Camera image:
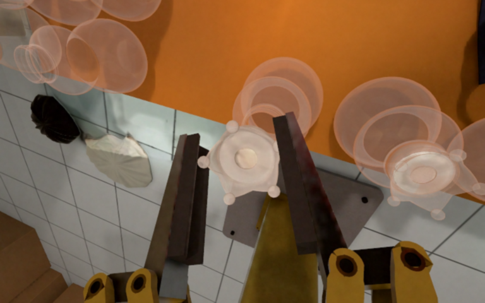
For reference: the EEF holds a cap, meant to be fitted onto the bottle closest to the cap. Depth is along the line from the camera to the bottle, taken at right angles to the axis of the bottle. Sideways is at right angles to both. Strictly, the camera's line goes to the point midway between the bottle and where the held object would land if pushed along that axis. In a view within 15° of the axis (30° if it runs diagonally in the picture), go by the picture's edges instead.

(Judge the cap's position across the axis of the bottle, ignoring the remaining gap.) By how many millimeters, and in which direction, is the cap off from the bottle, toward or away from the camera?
4.6 mm away from the camera

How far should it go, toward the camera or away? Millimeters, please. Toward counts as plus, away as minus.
+4.6 mm

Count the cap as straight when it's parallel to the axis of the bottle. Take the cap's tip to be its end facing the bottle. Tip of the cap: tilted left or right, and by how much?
Left by 3.9°

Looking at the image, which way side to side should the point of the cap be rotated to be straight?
Right

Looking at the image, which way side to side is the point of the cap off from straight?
Left

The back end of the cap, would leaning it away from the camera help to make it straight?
Yes

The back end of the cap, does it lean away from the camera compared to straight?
No

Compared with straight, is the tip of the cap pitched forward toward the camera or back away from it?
The tip is pitched back away from the camera.
